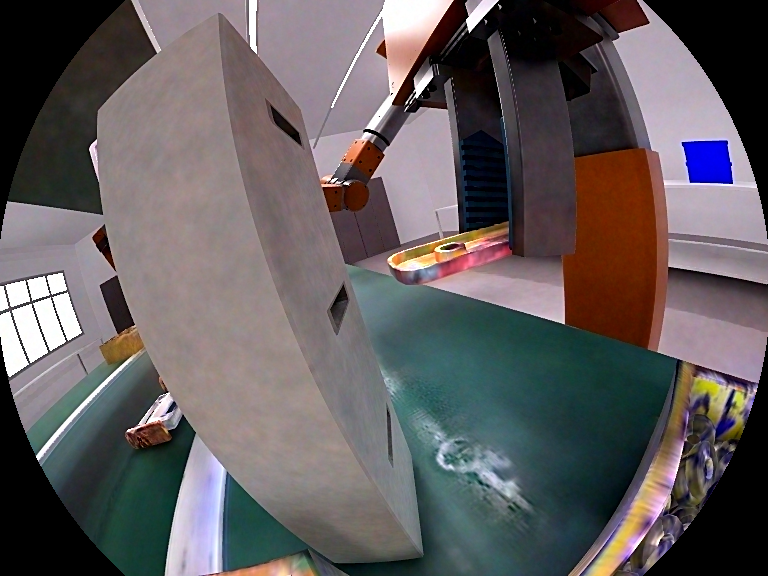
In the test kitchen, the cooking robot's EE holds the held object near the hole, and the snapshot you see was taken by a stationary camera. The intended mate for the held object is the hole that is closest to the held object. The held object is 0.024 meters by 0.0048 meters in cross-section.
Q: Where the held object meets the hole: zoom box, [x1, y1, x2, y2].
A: [260, 110, 570, 420]
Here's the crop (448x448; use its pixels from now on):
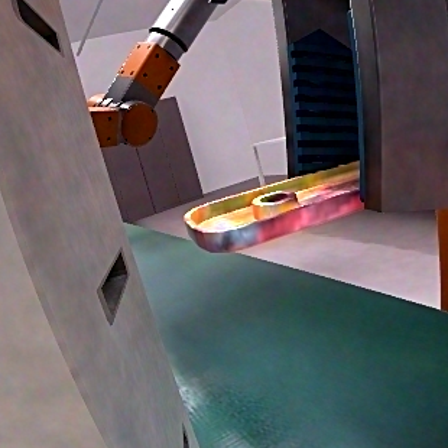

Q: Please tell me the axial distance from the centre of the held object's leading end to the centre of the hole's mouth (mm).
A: 16.5 mm

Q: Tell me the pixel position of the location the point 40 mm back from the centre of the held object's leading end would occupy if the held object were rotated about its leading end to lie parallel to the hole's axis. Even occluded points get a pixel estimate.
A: [362, 188]

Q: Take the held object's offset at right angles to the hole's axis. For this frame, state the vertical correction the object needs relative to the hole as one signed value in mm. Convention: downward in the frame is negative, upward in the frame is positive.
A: -4.8 mm

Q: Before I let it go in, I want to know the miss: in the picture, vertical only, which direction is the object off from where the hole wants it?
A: Up

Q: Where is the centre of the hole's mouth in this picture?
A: [116, 280]

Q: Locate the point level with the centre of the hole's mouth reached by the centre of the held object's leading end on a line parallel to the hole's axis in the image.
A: [116, 255]

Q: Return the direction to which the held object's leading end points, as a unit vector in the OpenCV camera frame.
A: [-0.94, 0.31, -0.11]

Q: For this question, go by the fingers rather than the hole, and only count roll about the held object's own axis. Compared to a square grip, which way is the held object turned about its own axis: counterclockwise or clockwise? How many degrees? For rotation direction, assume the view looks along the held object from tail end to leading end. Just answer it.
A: Counterclockwise, 5.1°

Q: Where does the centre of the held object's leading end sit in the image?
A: [191, 234]

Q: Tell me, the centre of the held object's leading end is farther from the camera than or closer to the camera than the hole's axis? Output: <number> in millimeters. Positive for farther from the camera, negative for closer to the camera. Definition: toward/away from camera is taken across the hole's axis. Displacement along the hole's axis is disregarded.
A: +6.3

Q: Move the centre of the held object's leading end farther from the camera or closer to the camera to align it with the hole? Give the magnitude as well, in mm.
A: Closer, 6.3 mm

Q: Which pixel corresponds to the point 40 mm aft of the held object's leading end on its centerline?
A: [347, 186]

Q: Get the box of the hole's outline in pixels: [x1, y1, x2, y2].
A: [101, 251, 128, 318]

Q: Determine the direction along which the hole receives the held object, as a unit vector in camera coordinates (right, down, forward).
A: [-0.96, 0.27, 0.06]

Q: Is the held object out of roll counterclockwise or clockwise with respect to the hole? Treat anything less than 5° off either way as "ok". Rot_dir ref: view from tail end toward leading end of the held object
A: Counterclockwise

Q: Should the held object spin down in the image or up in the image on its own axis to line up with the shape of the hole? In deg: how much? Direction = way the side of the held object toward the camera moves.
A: Up, 6.5°

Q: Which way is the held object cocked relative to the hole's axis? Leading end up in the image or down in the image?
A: Down

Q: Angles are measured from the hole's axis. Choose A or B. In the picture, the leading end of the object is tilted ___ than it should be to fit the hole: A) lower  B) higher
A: A

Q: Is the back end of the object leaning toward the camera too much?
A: No
